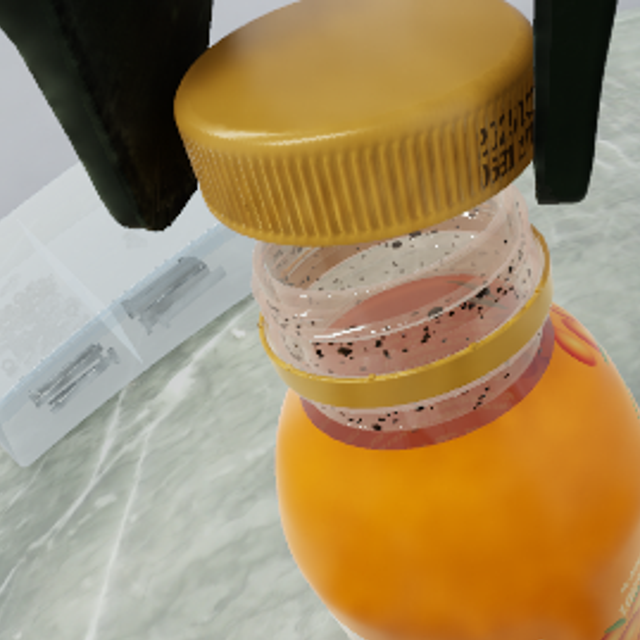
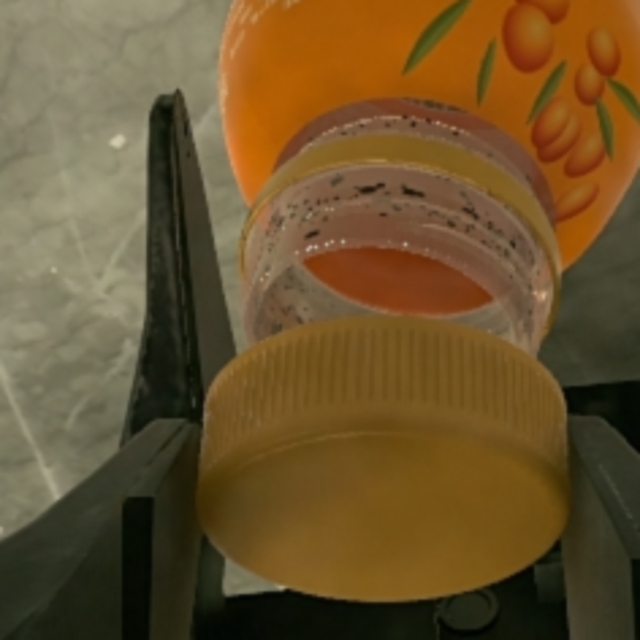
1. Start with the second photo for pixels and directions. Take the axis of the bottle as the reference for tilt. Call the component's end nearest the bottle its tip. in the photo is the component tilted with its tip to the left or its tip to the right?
left
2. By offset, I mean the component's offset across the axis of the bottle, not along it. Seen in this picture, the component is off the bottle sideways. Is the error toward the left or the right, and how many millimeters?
Toward the right, 2 mm
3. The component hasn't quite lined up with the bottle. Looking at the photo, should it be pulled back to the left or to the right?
It should be pulled back to the left.
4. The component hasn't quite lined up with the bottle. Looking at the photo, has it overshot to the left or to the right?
It has overshot to the right.
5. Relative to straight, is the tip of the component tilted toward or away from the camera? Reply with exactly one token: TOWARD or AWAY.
TOWARD
